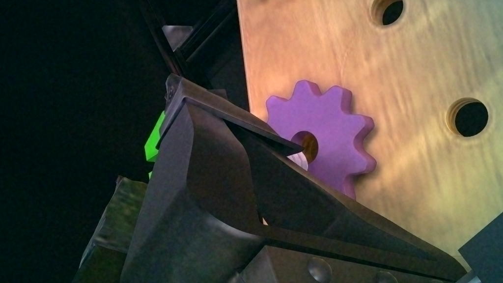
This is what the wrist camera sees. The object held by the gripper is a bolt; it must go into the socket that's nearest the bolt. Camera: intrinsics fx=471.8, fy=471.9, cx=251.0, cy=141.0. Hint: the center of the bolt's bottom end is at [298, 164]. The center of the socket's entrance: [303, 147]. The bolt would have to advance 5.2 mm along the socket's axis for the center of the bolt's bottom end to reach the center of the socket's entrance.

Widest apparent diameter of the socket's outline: 34 px
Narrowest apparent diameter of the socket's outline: 29 px
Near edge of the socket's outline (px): [318, 148]
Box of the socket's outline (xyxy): [288, 130, 318, 165]
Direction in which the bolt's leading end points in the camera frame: [0.69, 0.08, 0.72]
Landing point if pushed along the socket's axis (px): [305, 164]

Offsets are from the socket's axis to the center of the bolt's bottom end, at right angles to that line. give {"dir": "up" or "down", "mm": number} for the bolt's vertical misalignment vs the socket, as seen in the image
{"dir": "down", "mm": 6.5}

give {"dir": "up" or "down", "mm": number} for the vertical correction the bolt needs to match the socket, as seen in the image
{"dir": "up", "mm": 6.5}

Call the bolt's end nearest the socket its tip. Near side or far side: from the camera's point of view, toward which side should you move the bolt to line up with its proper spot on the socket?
Far side

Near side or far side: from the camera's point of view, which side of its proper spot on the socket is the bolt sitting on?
Near side

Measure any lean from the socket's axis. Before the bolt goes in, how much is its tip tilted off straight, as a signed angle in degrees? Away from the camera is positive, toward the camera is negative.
-6°

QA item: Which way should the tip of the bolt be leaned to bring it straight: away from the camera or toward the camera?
The tip should be leaned 6° away from the camera.
